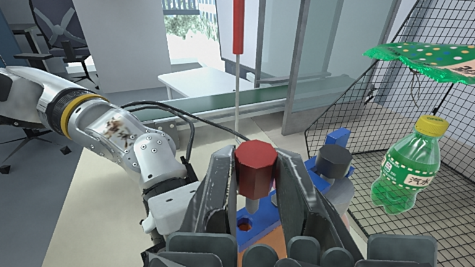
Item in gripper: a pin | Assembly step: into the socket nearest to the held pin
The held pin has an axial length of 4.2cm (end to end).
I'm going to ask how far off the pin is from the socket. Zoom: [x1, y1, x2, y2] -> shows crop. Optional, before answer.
[190, 150, 290, 250]
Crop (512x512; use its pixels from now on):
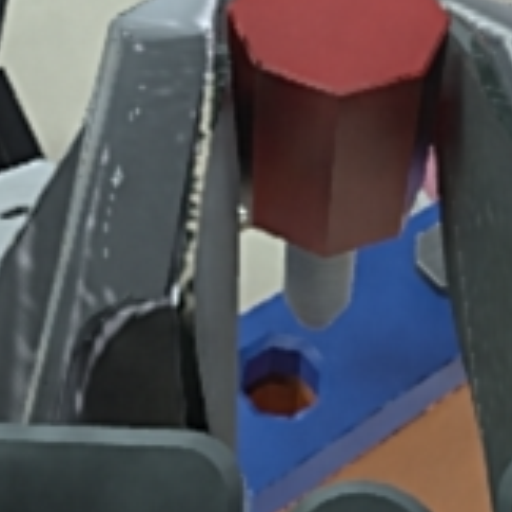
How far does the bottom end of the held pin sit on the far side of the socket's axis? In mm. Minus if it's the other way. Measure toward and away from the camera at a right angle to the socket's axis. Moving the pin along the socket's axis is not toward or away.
+2.3
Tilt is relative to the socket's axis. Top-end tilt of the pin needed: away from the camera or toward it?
The top end needs tilting 4° away from the camera.
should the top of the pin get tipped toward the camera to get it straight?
no
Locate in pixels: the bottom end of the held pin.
[314, 313]
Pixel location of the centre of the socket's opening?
[280, 375]
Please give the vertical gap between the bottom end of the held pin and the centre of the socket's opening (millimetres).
7.7
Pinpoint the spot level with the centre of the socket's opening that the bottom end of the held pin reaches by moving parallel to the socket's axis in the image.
[311, 359]
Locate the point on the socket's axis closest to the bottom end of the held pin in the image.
[283, 329]
